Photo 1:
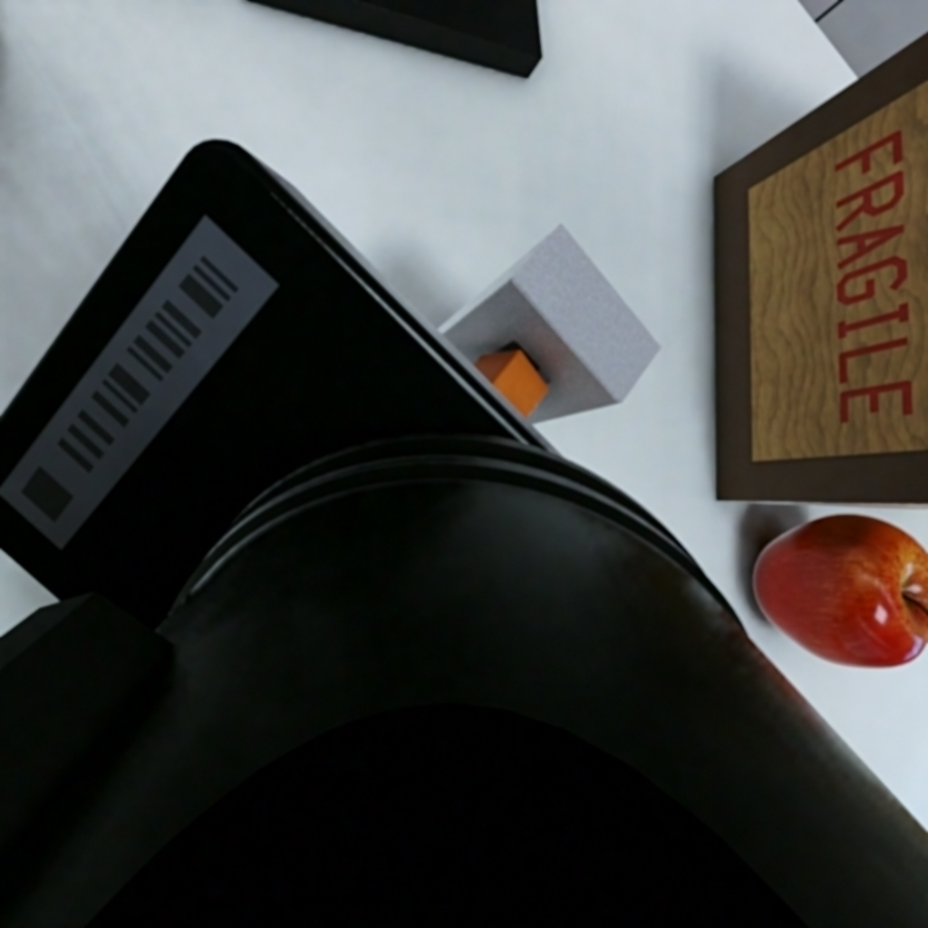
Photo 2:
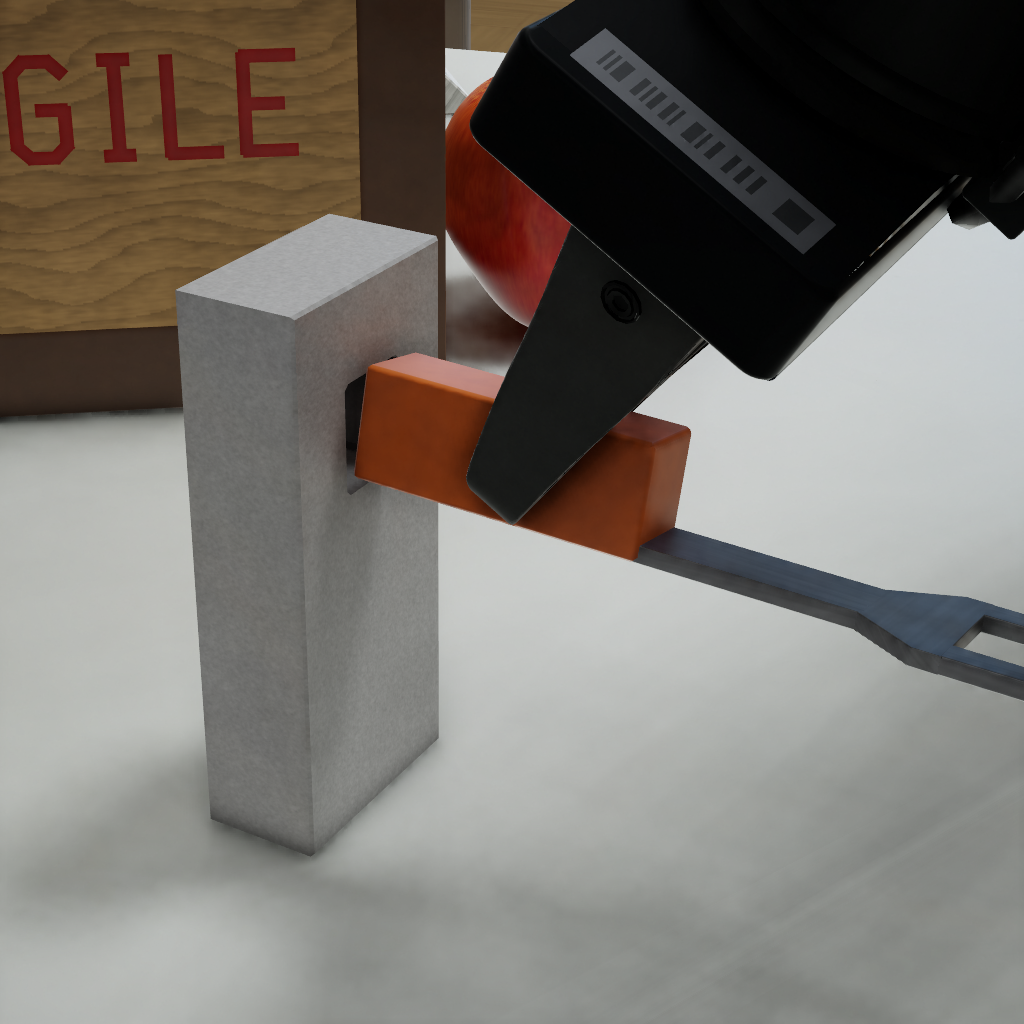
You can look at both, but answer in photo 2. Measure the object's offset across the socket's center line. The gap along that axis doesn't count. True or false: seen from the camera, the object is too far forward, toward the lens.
True
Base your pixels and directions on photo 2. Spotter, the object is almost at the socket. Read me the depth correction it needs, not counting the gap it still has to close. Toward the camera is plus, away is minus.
-1.9 mm
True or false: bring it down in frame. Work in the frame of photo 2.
True
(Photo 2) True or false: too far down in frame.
False
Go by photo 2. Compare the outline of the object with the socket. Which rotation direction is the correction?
Counterclockwise
